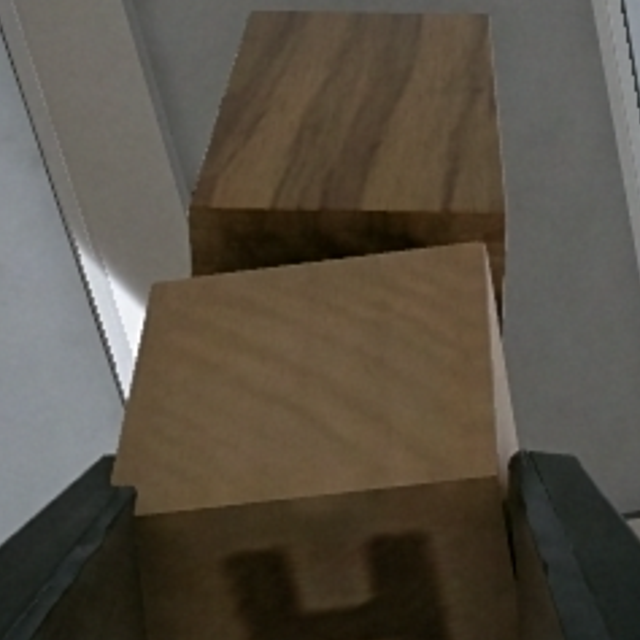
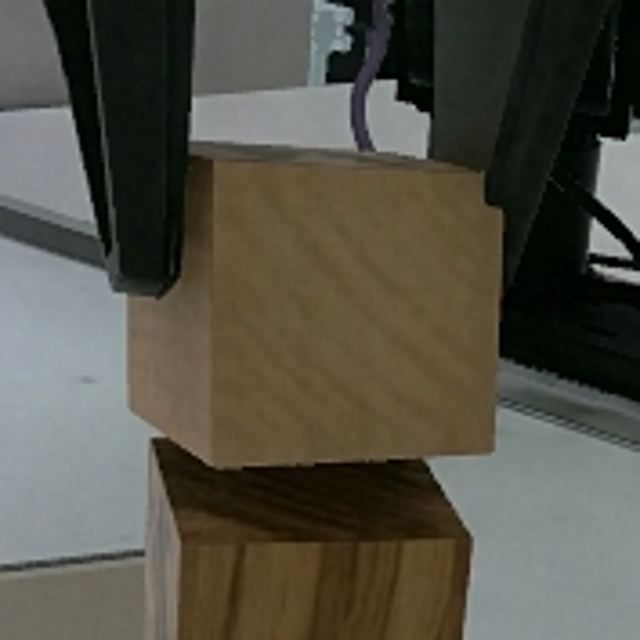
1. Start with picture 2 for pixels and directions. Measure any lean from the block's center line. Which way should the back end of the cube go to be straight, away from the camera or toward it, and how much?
Toward the camera, 9.6 degrees.

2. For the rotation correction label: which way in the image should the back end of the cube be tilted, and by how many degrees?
Right, 2.8°

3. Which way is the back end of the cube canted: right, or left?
It's canted left.

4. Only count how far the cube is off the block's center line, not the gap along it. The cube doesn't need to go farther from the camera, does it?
No, it doesn't.

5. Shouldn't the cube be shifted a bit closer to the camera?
Yes
